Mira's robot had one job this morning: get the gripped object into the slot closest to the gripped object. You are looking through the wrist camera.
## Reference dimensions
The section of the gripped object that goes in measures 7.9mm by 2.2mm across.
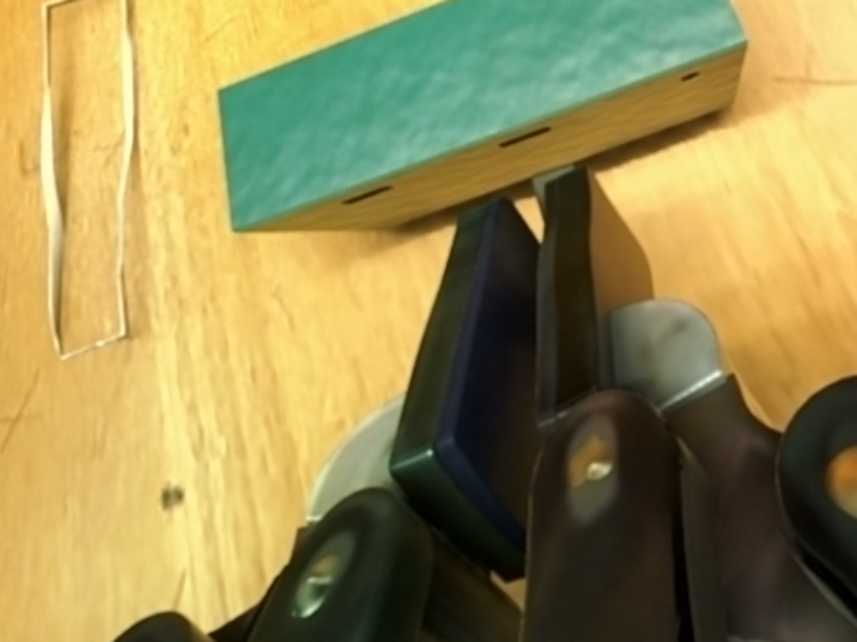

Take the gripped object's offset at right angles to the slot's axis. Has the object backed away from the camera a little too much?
No

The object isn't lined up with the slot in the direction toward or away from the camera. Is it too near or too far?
Too near

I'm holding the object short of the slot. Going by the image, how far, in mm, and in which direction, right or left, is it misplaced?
3 mm, right
